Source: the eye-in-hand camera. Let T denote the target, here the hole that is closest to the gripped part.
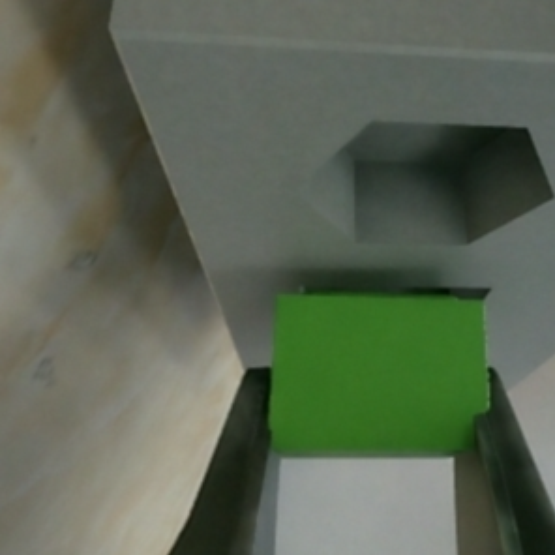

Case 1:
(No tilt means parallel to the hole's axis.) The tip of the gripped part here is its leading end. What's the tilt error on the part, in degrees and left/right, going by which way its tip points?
2° right
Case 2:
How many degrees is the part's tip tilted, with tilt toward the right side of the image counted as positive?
2°
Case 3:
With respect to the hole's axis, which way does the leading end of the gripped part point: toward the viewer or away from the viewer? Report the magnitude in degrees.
toward, 5 degrees
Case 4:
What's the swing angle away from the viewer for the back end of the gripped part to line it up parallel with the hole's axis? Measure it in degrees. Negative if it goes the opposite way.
-5
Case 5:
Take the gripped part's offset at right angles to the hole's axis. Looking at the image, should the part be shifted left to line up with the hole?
No
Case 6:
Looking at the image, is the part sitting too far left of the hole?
Yes
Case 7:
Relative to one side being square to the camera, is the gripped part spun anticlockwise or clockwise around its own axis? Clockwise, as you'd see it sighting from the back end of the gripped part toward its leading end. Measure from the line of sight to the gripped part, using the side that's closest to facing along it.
clockwise
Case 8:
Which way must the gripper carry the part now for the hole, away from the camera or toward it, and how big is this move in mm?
Away from the camera, 12.9 mm.
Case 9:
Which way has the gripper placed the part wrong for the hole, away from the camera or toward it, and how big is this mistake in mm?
Toward the camera, 12.9 mm.
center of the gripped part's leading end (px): [373, 313]
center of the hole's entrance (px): [387, 319]
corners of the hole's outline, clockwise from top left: [299, 285], [492, 287], [453, 343], [302, 344]
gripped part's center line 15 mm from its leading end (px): [372, 400]
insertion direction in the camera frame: [-0.04, -0.92, 0.38]
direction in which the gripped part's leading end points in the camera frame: [0.00, -0.95, 0.30]
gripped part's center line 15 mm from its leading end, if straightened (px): [375, 399]
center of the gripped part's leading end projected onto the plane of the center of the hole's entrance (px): [372, 295]
